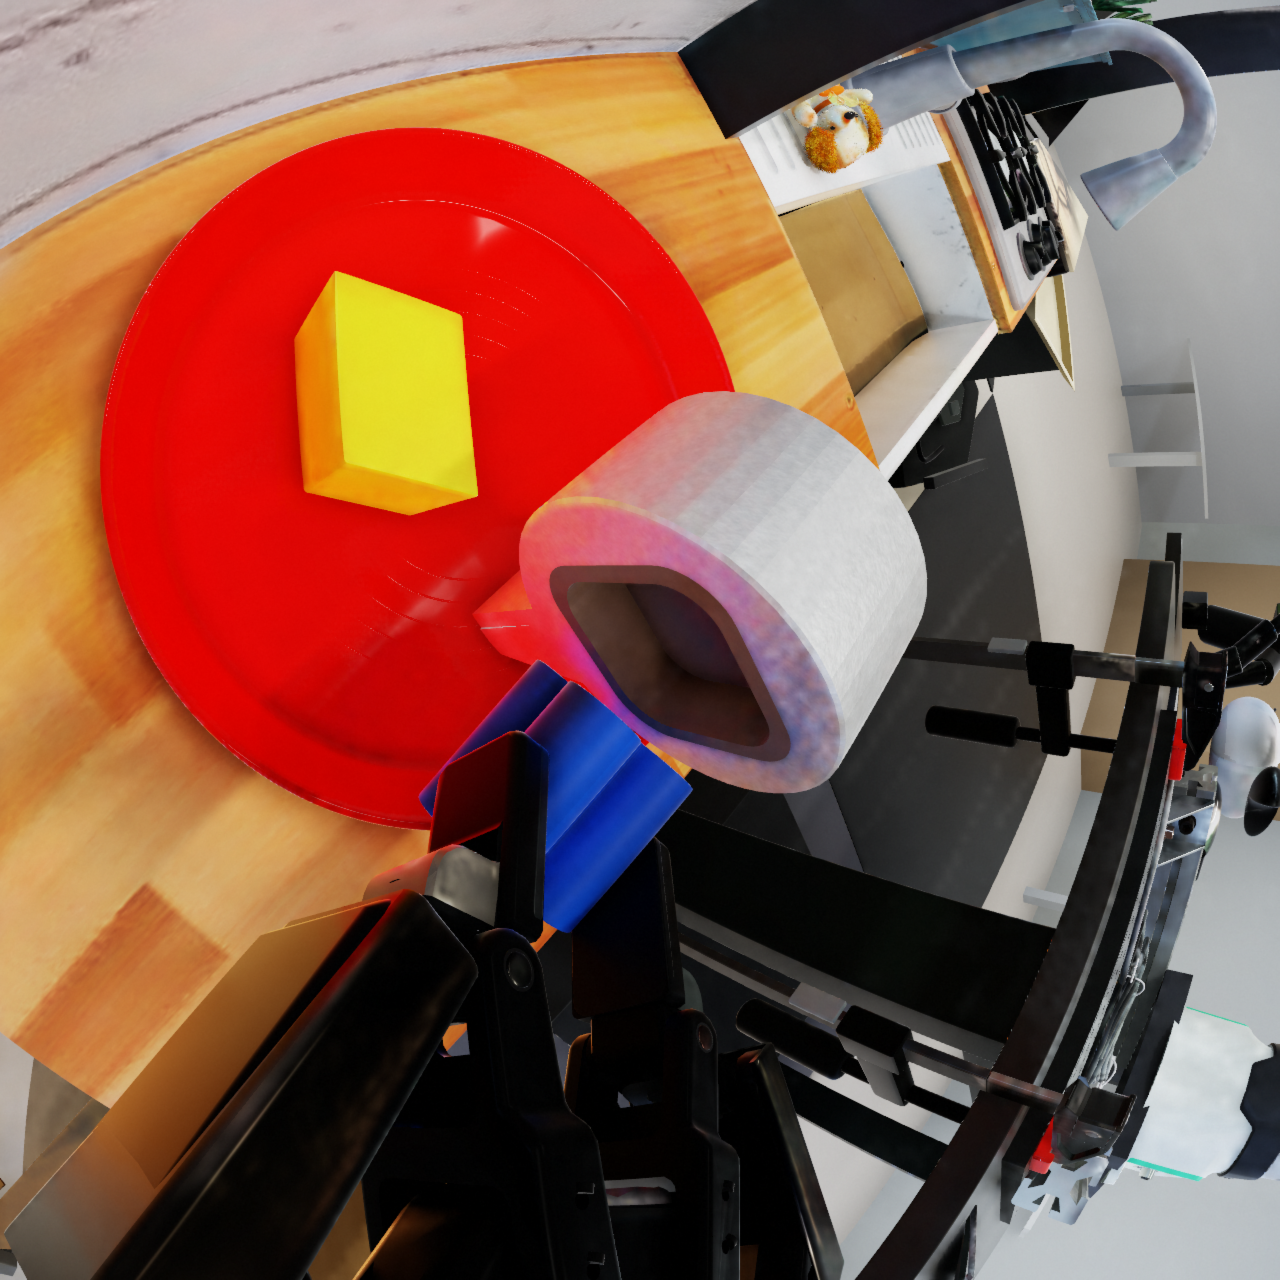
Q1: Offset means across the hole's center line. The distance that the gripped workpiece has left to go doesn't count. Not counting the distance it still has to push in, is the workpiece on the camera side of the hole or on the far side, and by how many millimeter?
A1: On the far side, 21.0 mm.

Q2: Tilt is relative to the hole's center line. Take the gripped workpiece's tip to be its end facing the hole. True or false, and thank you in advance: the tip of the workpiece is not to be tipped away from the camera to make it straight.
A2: False

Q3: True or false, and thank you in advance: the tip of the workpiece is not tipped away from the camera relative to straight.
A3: True

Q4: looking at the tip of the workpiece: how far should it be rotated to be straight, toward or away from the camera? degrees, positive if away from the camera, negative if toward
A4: +16°
